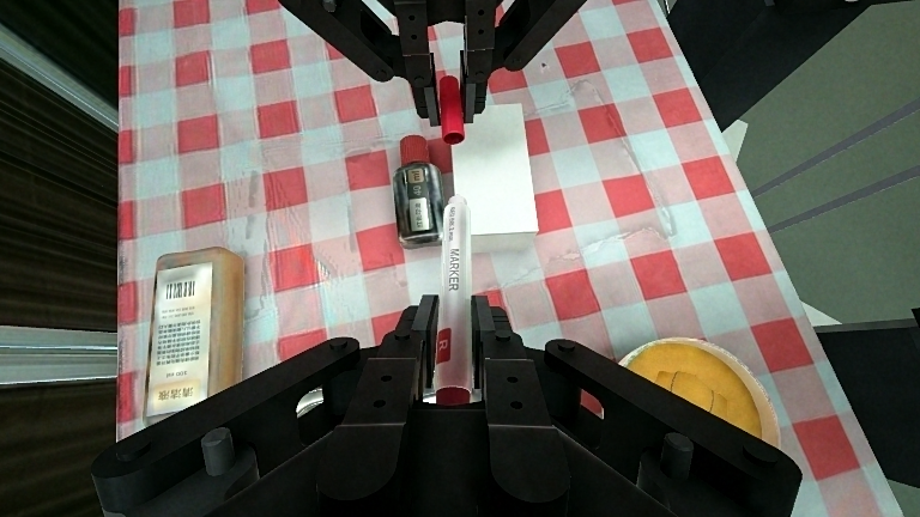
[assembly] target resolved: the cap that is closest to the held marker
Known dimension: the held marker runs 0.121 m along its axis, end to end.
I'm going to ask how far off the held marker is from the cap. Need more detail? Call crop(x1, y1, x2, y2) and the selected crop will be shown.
crop(350, 120, 520, 290)
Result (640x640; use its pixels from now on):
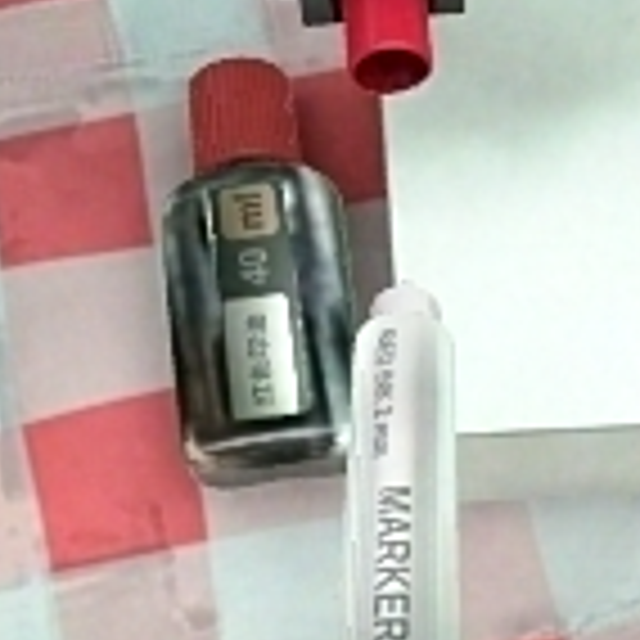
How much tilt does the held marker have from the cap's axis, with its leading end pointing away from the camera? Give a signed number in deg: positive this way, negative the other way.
26
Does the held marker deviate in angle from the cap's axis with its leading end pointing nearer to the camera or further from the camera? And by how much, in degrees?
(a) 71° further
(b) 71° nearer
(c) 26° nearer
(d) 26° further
d
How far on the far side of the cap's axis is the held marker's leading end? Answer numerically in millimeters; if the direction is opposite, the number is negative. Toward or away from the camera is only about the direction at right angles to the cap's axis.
-0.1
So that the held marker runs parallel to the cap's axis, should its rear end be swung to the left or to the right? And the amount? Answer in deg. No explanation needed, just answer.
Right, 4°
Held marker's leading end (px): (406, 283)
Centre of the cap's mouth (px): (391, 71)
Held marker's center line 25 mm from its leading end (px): (403, 397)
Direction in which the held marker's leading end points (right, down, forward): [0.01, -0.76, 0.65]
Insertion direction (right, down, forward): [-0.08, -0.96, 0.25]
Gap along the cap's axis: 36.8 mm
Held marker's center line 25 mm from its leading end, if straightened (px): (420, 438)
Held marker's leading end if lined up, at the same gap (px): (409, 283)
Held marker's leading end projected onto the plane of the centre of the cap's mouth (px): (387, 71)
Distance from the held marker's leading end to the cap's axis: 0.5 mm
